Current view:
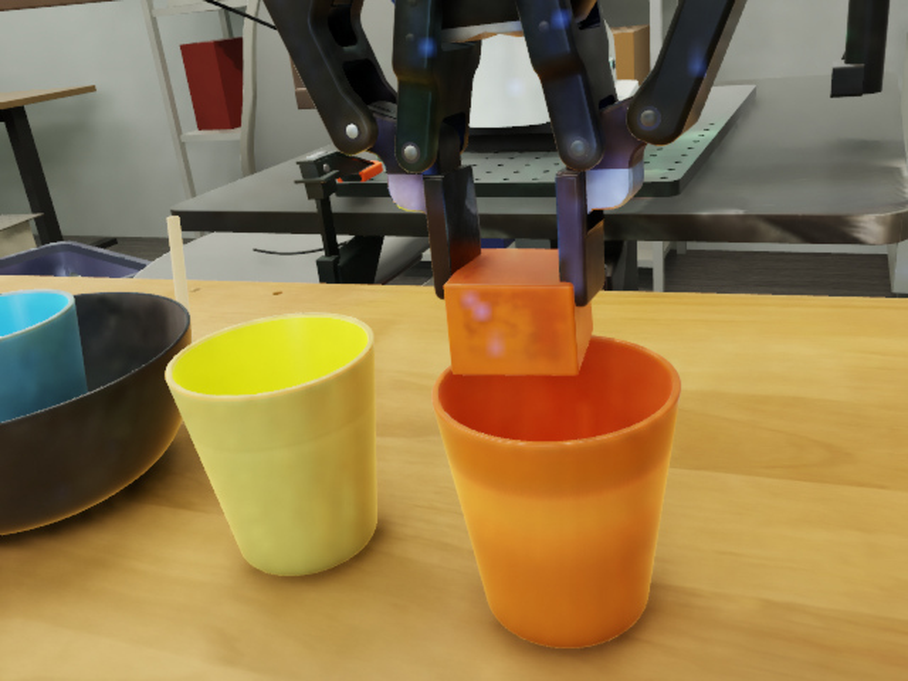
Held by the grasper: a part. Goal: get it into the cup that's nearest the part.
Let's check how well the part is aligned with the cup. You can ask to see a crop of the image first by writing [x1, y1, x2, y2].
[280, 210, 720, 650]
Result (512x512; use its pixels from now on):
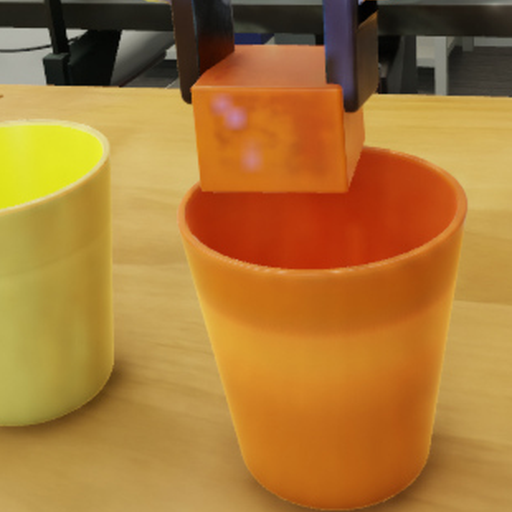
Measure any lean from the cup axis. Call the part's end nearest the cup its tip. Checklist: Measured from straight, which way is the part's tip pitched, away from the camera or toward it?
The tip is pitched 2° toward the camera.
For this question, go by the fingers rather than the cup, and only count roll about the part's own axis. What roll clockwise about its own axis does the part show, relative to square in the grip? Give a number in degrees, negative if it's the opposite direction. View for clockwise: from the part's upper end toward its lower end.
-10
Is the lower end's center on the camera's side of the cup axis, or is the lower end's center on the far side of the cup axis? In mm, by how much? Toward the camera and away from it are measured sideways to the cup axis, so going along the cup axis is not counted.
camera's side, 2.9 mm
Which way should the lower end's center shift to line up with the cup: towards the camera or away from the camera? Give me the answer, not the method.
away
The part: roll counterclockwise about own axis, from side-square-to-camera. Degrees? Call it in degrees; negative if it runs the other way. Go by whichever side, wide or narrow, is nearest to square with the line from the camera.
-12
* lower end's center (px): (286, 165)
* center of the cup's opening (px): (319, 201)
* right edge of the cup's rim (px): (456, 191)
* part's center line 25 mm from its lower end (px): (279, 74)
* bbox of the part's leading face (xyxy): [200, 140, 365, 195]
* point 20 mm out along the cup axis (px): (314, 132)
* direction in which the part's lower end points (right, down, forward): [0.10, 0.93, 0.36]
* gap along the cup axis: 12.4 mm
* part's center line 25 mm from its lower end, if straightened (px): (279, 75)
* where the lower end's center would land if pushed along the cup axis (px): (290, 208)
